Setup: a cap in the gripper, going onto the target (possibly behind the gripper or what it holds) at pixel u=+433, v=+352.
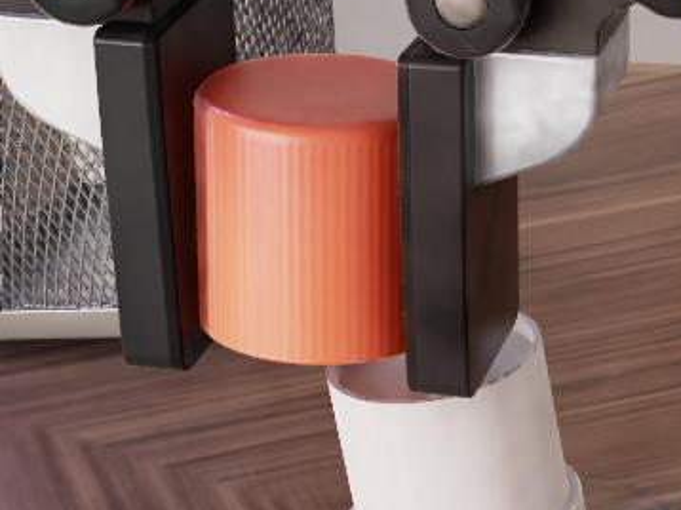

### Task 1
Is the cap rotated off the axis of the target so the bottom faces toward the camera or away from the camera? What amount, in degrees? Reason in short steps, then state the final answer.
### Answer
If it were straight, the cap would be seen about 66° from end-on
It's seen about 67° from end-on
Its upper end leans 67 - 66 = 1° away from the camera, so its bottom points toward the camera
Answer: 1 degree toward
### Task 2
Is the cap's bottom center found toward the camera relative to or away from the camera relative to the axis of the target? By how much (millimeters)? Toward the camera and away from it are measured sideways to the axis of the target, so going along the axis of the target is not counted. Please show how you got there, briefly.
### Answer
Bottom at (325, 315), target at (433, 352)
Gap along the axis ≈ 7.5 mm
Pushed straight on, it lands at (339, 377)
Its miss has a component of 5.5 px toward the camera
Scale that way ≈ 3.94 px/mm
Offset = 5.5 / 3.94 = 1.4 mm
Answer: 1.4 mm toward
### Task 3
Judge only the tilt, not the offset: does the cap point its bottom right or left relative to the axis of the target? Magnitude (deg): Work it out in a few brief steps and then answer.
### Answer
Bottom at (325, 315)
20 mm back along its center line: (324, 138)
If it were straight, that would be at (288, 143)
The difference has a component of 35.8 px right
At about 9.72 px/mm, that's 35.8 / 9.72 = 3.7 mm
Its upper end leans asin(3.7 / 20) = 11° that way, so its bottom points left
Answer: 11 degrees left
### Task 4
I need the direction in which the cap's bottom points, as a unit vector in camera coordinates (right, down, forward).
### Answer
[-0.05, 0.92, 0.39]
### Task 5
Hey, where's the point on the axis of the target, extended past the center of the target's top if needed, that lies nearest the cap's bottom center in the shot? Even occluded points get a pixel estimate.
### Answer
(421, 290)
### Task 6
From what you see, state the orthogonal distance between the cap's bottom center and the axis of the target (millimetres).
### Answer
10.6
